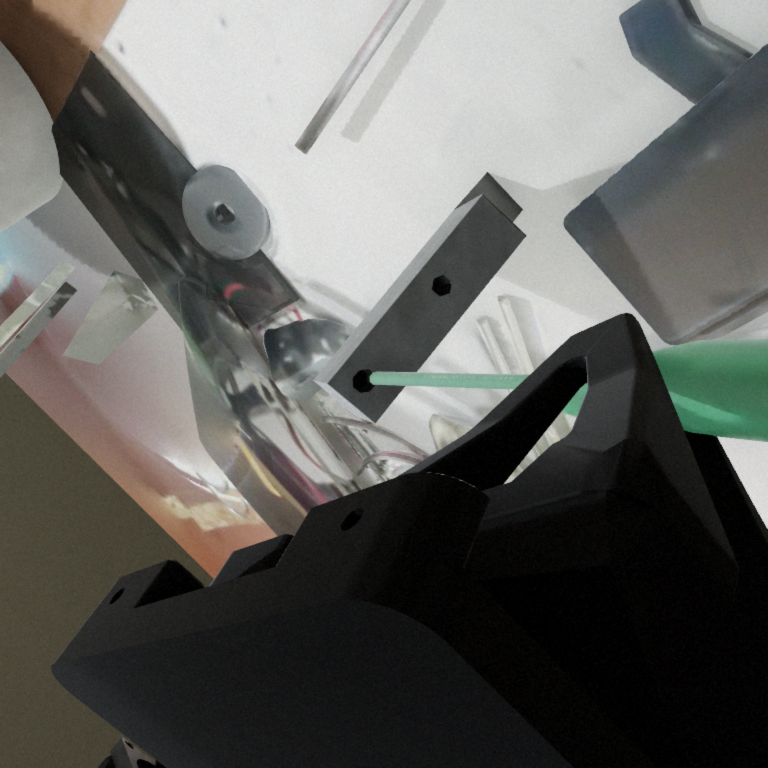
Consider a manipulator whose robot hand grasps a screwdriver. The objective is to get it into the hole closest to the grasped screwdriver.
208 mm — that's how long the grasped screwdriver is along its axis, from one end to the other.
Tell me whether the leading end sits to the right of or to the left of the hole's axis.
Right

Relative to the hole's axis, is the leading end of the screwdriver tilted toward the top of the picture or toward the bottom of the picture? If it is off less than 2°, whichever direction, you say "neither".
neither

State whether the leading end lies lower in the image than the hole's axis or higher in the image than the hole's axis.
Higher

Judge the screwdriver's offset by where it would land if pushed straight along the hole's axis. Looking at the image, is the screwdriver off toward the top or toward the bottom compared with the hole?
It's off toward the top of the image.

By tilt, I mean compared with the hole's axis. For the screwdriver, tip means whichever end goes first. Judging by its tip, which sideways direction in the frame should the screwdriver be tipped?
Right

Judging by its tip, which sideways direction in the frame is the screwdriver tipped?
Left

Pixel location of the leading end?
(375, 377)

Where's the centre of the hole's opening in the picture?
(364, 380)

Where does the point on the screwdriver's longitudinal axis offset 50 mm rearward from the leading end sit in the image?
(430, 380)

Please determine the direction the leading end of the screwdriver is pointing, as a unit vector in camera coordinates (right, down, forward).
[-0.37, -0.02, 0.93]

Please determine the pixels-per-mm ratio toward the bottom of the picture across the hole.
2.5

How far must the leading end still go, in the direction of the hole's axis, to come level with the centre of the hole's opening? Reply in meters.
Unclear from nearly end-on: probably 0.000 to 0.022 m. A side view would help.

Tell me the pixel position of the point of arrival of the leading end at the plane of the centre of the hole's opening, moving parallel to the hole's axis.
(366, 376)

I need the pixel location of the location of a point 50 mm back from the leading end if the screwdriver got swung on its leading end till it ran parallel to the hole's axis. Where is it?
(409, 382)
